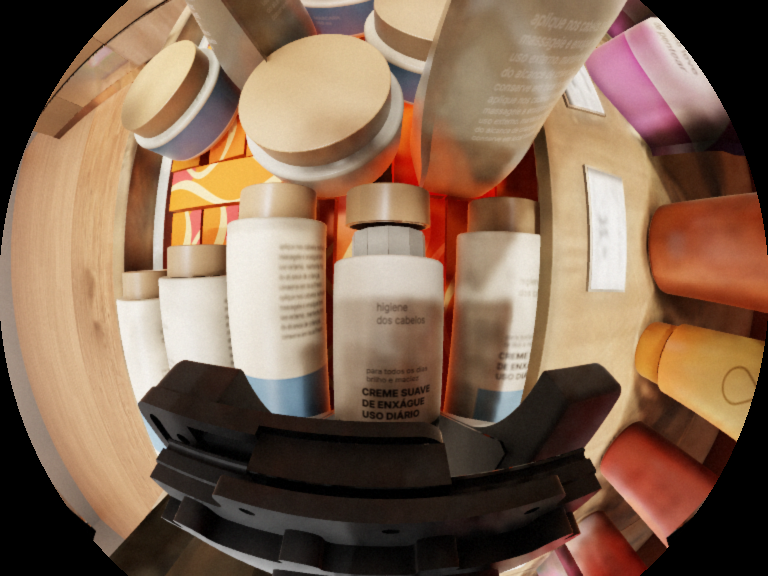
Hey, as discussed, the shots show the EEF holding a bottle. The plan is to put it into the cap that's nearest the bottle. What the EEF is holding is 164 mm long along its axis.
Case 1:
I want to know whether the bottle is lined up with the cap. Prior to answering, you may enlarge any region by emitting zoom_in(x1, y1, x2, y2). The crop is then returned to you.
zoom_in(180, 150, 510, 480)
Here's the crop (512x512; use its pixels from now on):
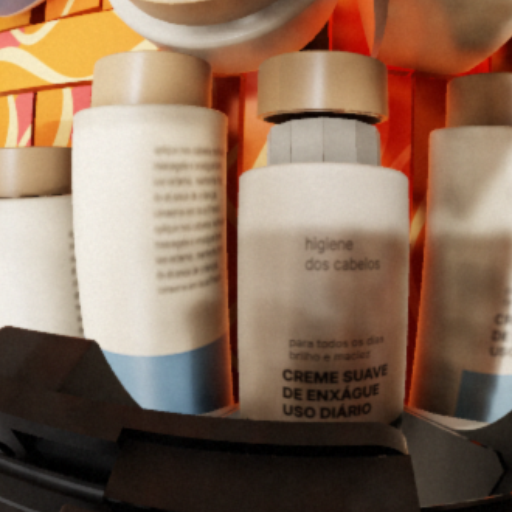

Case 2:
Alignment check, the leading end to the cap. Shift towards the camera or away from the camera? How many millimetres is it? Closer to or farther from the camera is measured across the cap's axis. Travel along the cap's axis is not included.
Hard to tell from this view: somewhere between 5.0 mm towards and 13.0 mm away. I'd look again from closer, or from another side.

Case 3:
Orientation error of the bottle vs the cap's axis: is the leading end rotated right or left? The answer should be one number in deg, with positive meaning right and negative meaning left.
0

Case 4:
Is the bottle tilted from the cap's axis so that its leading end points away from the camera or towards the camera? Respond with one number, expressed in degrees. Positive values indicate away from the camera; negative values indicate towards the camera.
10

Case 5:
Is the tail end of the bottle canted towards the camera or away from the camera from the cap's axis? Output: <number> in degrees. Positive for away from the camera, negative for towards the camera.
-10
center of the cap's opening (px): x=322, y=120
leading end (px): x=323, y=134
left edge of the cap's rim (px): x=263, y=120
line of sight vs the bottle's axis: 75°
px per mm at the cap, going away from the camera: 0.4
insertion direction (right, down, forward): [0.01, -0.99, -0.10]
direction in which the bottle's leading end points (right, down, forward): [0.01, -1.00, 0.07]
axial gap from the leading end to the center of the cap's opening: 4.5 mm
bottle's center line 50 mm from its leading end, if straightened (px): x=322, y=273
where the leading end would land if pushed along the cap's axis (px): x=323, y=121
